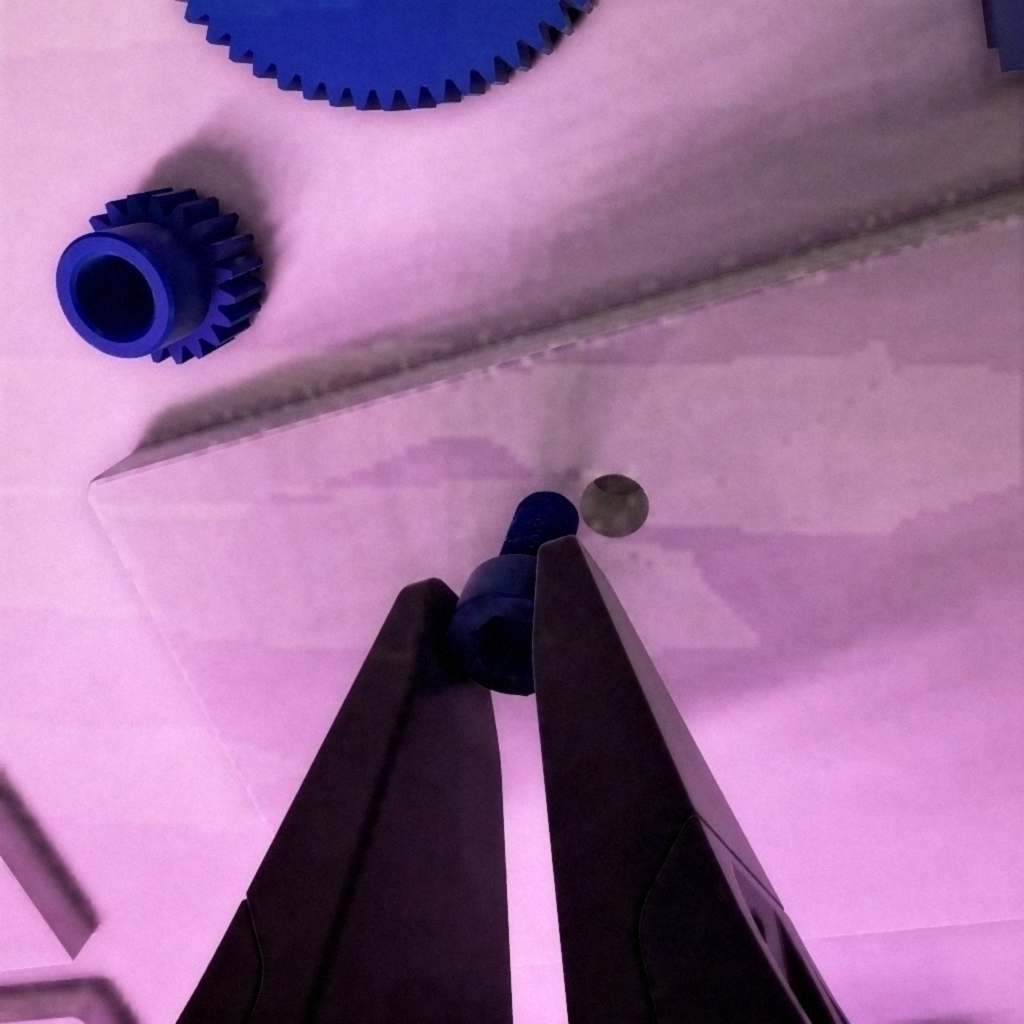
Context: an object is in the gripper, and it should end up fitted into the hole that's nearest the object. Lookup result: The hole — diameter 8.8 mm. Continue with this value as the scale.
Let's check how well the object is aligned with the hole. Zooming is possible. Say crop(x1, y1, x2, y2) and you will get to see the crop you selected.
crop(360, 410, 690, 740)
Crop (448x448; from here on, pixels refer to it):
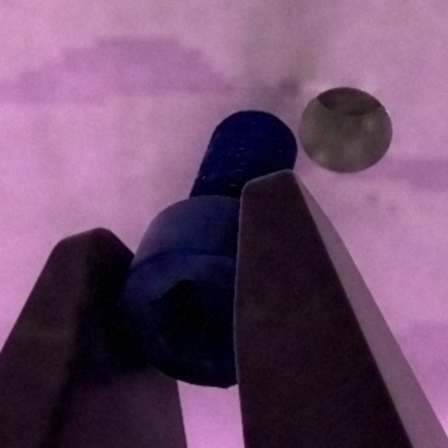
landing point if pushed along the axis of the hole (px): [261, 123]
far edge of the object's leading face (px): [247, 184]
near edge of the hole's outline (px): [354, 89]
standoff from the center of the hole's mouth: 5.3 mm
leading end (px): [254, 146]
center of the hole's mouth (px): [344, 131]
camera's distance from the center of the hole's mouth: 11.9 cm
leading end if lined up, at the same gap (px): [342, 154]
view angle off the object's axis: 28.6°
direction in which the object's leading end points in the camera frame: [0.19, -0.45, 0.87]
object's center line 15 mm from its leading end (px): [227, 227]
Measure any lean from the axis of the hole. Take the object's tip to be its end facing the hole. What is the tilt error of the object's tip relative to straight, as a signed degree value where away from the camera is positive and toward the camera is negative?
-2.4°
